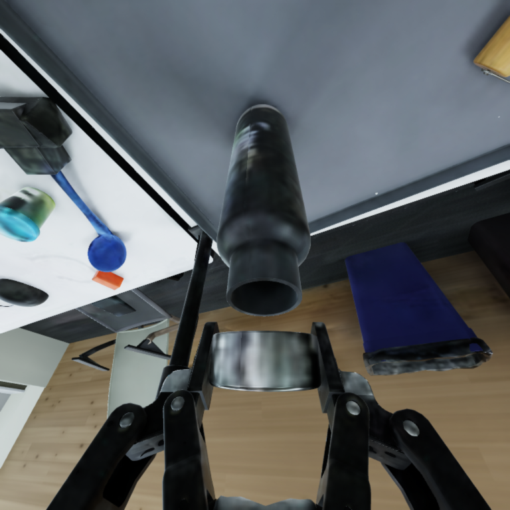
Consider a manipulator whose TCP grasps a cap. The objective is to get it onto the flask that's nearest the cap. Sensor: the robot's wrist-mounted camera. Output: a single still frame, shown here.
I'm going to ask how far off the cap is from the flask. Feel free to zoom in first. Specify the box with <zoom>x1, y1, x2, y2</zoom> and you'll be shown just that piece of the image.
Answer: <zoom>160, 240, 340, 420</zoom>
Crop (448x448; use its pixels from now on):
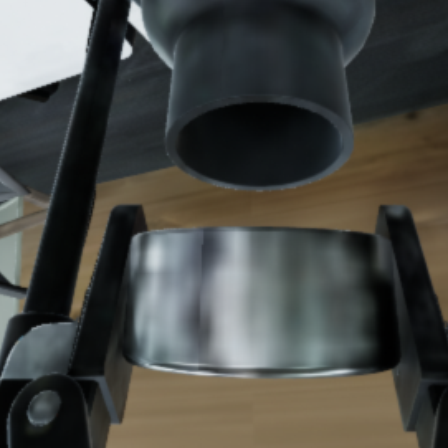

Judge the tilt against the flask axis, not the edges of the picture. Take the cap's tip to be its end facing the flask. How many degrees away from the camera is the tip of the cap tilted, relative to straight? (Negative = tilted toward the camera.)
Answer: -16.3°

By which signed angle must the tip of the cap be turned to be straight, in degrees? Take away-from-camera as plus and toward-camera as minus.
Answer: +16.3°

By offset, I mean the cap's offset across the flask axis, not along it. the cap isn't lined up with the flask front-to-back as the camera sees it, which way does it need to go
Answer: back, away from the camera

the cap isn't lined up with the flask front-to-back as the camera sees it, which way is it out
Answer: forward, toward the camera

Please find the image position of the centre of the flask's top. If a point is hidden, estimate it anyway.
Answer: [259, 149]

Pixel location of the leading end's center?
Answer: [260, 239]

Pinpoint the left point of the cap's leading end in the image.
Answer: [134, 238]

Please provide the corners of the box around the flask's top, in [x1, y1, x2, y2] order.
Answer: [164, 95, 354, 191]

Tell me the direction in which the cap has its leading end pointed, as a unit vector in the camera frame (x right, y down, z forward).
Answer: [0.01, -0.91, 0.41]

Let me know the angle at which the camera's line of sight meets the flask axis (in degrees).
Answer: 60.5 deg

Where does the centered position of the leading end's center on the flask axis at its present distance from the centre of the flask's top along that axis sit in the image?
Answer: [260, 245]

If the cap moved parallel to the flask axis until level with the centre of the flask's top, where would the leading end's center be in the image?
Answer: [258, 142]

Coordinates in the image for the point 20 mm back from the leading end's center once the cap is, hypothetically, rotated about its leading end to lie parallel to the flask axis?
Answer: [261, 339]
